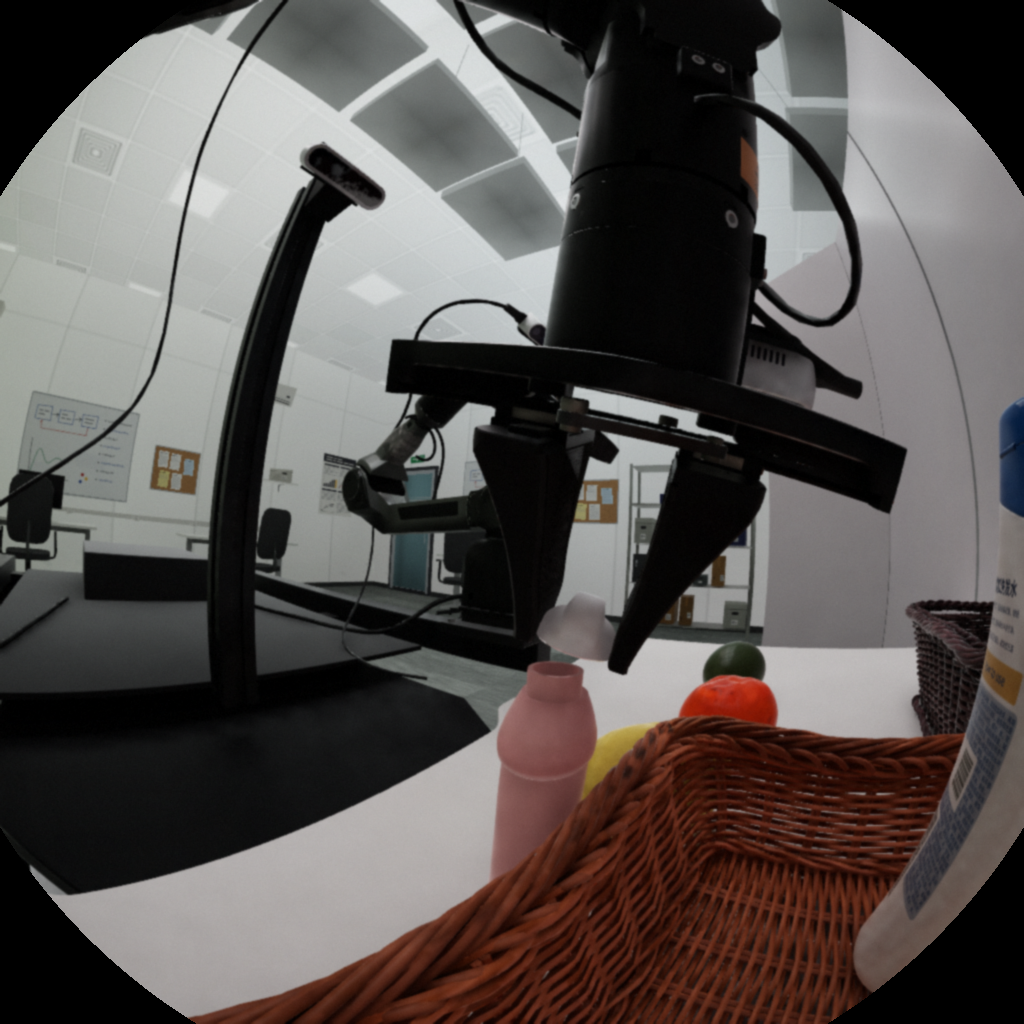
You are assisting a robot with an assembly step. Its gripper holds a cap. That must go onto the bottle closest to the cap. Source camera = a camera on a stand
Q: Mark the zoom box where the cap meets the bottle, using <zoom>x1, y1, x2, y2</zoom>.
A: <zoom>490, 560, 640, 710</zoom>
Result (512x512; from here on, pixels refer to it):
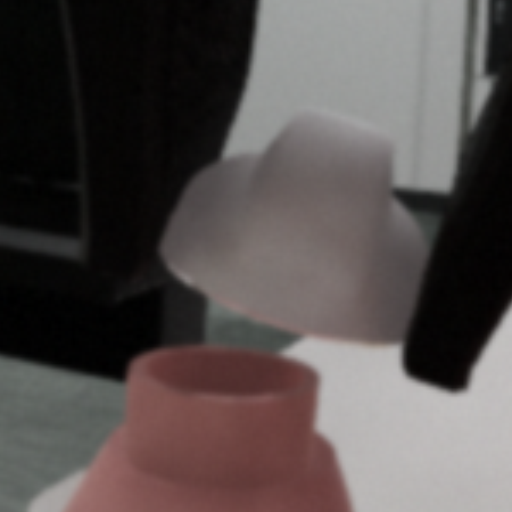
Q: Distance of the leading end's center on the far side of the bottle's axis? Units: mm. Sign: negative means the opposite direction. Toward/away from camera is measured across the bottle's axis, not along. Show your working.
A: Leading end at (283, 294), bottle at (224, 371)
Gap along the axis ≈ 6.6 mm
Pushed straight on, it lands at (278, 355)
Its miss has a component of 20.1 px to the far side
Scale that way ≈ 2.71 px/mm
Offset = 20.1 / 2.71 = 7.4 mm
=> 7.4
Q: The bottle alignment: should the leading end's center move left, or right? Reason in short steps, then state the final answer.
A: Leading end at (283, 294), bottle at (224, 371)
Gap along the axis ≈ 6.6 mm
Pushed straight on, it lands at (278, 355)
Its miss has a component of 53.0 px right
Scale that way ≈ 9.86 px/mm
Offset = 53.0 / 9.86 = 5.4 mm
=> left
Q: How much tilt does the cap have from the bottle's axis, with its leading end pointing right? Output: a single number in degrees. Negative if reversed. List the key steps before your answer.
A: Leading end at (283, 294)
10 mm back along its center line: (317, 205)
If it were straight, that would be at (290, 200)
The difference has a component of 26.7 px right
At about 9.75 px/mm, that's 26.7 / 9.75 = 2.7 mm
Its top leans asin(2.7 / 10) = 16° that way, so its leading end points left
=> -16
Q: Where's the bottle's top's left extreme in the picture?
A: (127, 364)
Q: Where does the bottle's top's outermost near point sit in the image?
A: (219, 400)
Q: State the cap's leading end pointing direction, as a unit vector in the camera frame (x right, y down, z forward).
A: [-0.32, 0.95, -0.02]
